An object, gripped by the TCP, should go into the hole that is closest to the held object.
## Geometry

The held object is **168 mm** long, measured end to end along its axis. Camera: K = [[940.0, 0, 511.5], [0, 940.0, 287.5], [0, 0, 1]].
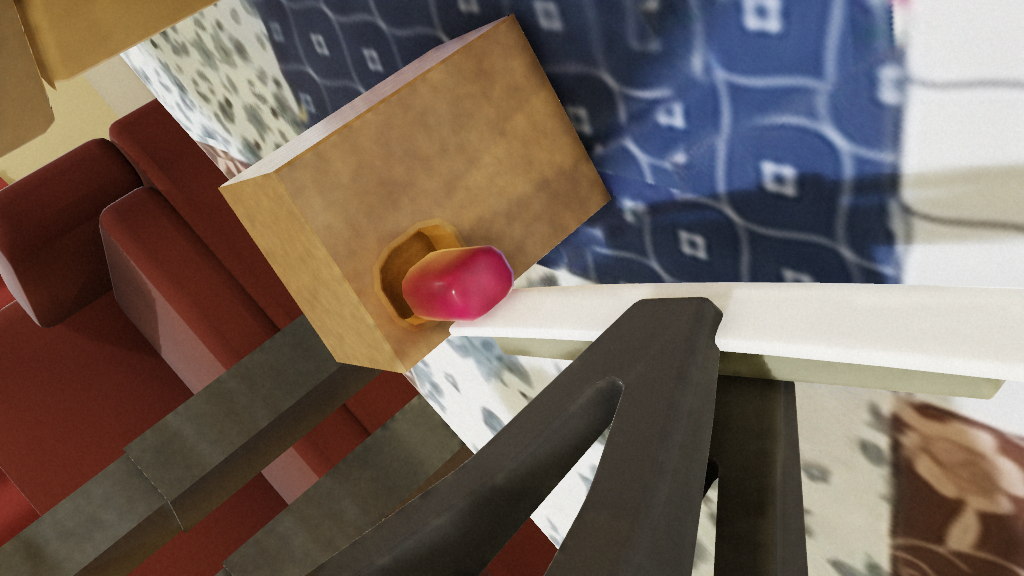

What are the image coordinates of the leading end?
(430, 284)
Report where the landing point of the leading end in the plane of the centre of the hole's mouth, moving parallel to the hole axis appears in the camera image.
(429, 284)
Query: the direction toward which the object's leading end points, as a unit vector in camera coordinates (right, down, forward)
[-0.56, 0.00, 0.83]
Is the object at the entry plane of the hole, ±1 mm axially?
yes
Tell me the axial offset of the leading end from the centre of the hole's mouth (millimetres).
0.5
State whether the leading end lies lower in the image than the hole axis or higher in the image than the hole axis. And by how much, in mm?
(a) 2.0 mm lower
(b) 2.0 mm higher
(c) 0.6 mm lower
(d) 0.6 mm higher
a
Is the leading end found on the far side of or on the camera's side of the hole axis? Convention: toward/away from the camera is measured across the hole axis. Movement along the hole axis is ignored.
far side
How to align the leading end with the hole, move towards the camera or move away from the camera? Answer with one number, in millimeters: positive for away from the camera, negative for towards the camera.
-0.8
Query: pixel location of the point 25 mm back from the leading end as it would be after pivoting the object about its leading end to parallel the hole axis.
(499, 284)
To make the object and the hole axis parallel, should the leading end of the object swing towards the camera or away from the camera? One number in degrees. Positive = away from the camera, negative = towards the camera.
+1
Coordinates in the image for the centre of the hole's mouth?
(426, 274)
